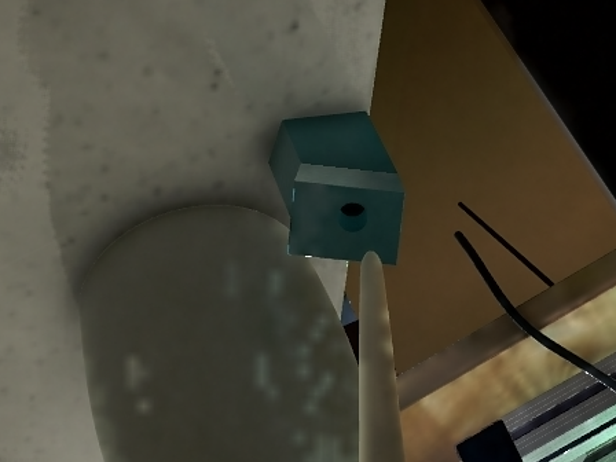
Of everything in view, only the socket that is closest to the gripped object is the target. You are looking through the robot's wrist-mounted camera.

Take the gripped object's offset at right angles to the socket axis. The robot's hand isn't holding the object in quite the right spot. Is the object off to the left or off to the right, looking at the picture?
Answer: It's off to the right.

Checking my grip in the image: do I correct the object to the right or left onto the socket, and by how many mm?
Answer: Left, 4.5 mm

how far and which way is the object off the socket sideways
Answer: 4.5 mm right

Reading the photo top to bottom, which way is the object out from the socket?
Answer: Toward the bottom

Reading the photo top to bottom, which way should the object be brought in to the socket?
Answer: Toward the top

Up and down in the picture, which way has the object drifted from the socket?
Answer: Down
